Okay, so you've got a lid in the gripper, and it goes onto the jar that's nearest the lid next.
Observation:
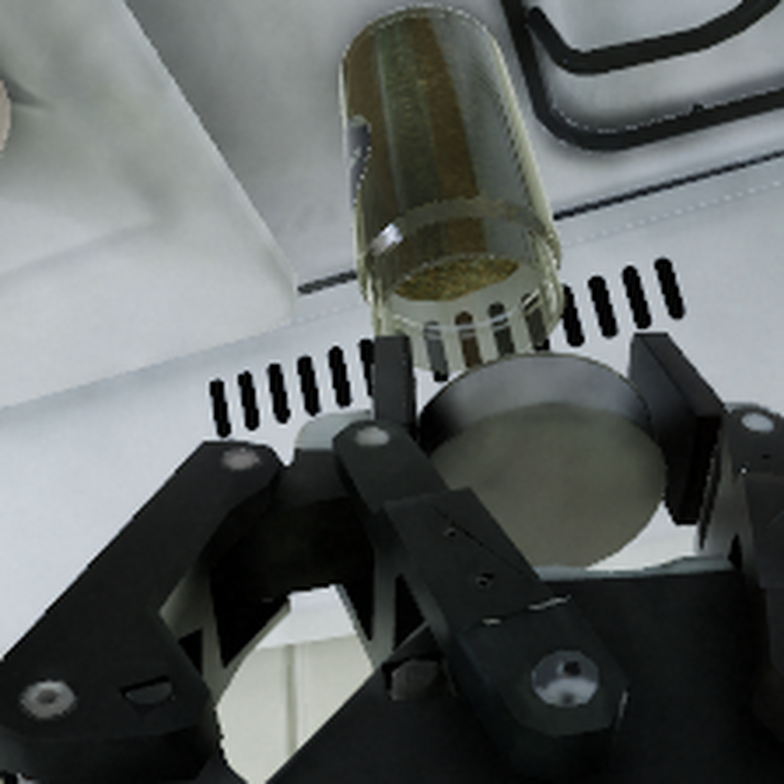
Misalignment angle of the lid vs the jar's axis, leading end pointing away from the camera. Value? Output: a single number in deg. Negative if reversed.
18

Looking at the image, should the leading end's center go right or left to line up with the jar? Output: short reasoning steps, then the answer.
Leading end at (531, 449), jar at (469, 318)
Gap along the axis ≈ 32.7 mm
Pushed straight on, it lands at (503, 310)
Its miss has a component of 35.3 px right
Scale that way ≈ 4.86 px/mm
Offset = 35.3 / 4.86 = 7.3 mm
Final answer: left

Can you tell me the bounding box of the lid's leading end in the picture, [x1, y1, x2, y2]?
[406, 349, 651, 531]

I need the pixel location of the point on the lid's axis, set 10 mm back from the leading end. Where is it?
(537, 487)

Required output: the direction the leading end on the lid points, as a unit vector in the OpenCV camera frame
[0.03, -0.55, 0.84]
